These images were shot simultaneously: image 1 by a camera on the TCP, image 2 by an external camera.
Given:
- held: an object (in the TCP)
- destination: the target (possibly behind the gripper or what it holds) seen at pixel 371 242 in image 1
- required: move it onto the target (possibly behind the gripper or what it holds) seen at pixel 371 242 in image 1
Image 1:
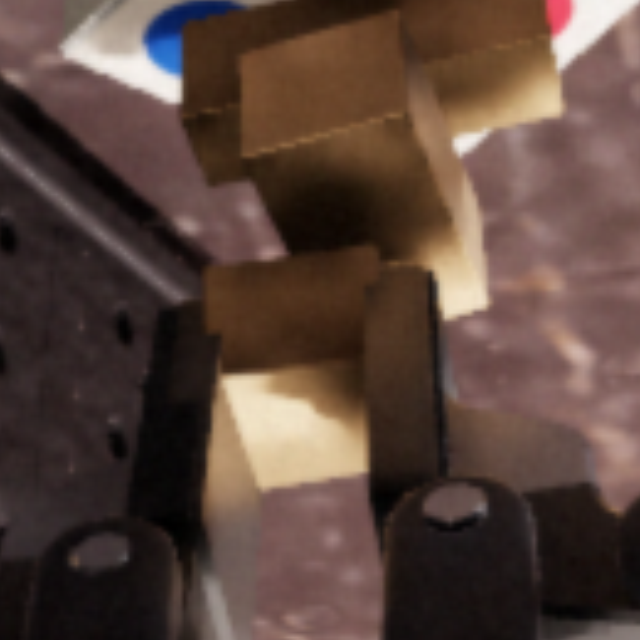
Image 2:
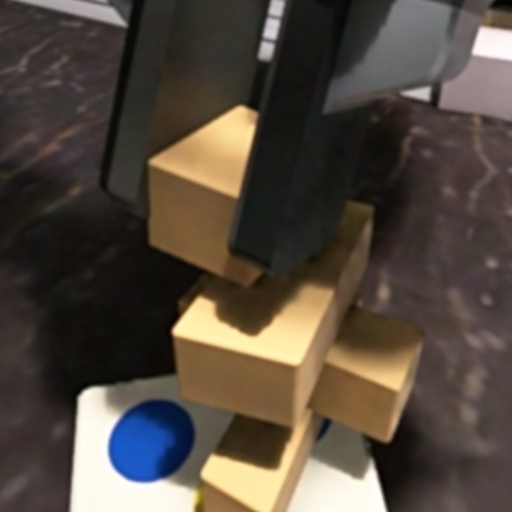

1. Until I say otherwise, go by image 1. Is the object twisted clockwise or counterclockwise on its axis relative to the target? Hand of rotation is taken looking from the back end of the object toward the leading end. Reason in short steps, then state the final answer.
Across its leading end, its midline runs from (227,325) to (392,294)
Matched to the target, that would run from (229,328) to (391,291)
So it's rolled about 4° clockwise
Final answer: Clockwise
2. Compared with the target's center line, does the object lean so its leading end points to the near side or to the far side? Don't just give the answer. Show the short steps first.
Leading end at (309,310)
10 mm back along its center line: (313,386)
If it were straight, that would be at (312,390)
The difference has a component of 3.4 px to the near side
At about 5.38 px/mm, that's 3.4 / 5.38 = 0.6 mm
Its back end leans asin(0.6 / 10) = 3° that way, so its leading end points to the far side
Final answer: Far side
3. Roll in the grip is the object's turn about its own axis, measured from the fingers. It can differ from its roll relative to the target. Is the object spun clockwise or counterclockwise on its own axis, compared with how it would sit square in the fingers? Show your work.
Across its leading end, its midline runs from (227,325) to (392,294)
Square in the fingers, that would run from (226,322) to (393,298)
So it's rolled about 3° counterclockwise
Final answer: Counterclockwise
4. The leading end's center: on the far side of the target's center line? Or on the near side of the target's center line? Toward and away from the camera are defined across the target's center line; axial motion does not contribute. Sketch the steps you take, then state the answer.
Image 1: leading end at (309,310), target at (371,242)
Image 2: leading end at (239,227), target at (288,259)
Let g be the gap along the axis, d the offset away from image 1's camera, and s the offset to the right in image 1
s ≈ -6.7 mm
In image 1 it looks 6.7 mm out along the axis: 0.79 g + 0.61 d + 0.01 s = 6.7
In image 2 it looks 4.8 mm out along the axis: 0.7 g - 0.56 d - 0.44 s = 4.8
Solving: g = 5.7 mm, d = 3.8 mm
Final answer: Far side
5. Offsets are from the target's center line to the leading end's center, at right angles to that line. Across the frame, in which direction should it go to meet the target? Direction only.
right
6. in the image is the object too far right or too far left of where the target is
too far left
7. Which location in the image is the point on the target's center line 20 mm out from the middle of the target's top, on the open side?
(380,401)
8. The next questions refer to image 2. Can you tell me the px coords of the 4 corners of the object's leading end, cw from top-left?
(147,245), (227,176), (318,211), (253,292)
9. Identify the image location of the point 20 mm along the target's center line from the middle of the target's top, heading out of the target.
(292,156)
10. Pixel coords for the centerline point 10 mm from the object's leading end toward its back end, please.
(242,173)
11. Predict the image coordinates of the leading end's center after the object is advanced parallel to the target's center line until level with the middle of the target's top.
(240,254)
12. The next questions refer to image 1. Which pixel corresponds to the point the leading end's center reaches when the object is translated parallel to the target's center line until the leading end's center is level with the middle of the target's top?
(308,267)
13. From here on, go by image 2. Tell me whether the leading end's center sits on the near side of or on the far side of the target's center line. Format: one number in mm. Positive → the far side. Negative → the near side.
1.5
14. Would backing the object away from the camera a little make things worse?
Yes
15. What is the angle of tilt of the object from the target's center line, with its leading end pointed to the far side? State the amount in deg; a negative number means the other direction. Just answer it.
-2
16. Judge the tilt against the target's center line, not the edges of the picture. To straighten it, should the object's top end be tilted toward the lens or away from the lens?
Toward the lens, 2 degrees.
